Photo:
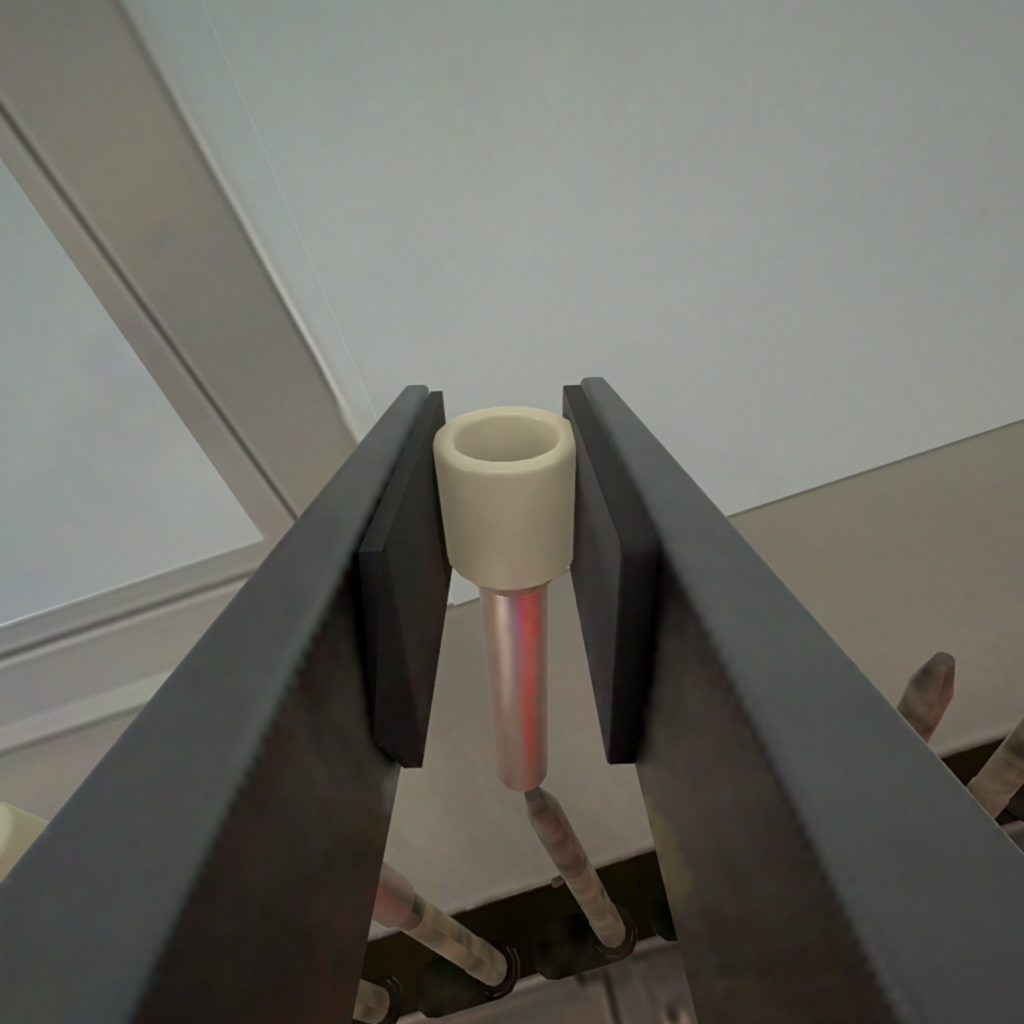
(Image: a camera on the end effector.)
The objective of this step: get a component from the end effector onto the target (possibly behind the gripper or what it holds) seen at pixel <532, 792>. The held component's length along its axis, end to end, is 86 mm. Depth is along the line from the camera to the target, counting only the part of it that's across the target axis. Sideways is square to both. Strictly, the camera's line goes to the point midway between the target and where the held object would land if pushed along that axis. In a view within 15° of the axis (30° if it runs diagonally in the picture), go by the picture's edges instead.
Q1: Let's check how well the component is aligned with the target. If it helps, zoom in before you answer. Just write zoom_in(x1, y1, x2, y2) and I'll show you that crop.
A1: zoom_in(440, 670, 610, 840)
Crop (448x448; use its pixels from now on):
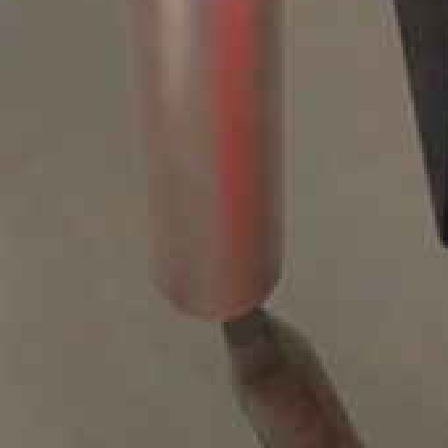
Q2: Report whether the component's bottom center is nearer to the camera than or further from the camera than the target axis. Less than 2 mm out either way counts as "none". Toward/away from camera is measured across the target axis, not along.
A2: further
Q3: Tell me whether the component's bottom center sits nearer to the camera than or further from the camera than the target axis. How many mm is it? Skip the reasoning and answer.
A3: 3.9 mm further
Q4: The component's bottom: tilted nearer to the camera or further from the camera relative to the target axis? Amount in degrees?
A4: 0 degrees
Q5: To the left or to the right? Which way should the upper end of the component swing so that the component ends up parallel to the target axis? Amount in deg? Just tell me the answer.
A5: 14 degrees left
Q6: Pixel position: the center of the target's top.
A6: [243, 322]
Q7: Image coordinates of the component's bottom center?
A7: [216, 254]
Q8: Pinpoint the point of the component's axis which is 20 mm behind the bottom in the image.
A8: [209, 117]
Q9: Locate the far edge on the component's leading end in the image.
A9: [184, 199]
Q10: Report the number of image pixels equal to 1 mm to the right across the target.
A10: 11.4
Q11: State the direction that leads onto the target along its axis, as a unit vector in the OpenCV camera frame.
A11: [0.25, 0.73, 0.64]
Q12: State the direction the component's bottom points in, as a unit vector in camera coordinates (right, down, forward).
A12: [0.04, 0.83, 0.56]
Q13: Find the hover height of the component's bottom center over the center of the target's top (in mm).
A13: 5.6
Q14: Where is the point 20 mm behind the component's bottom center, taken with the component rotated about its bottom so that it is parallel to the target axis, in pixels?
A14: [157, 148]
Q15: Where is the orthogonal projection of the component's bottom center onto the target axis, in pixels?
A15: [229, 297]
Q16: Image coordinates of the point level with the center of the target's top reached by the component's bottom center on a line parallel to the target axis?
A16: [230, 279]
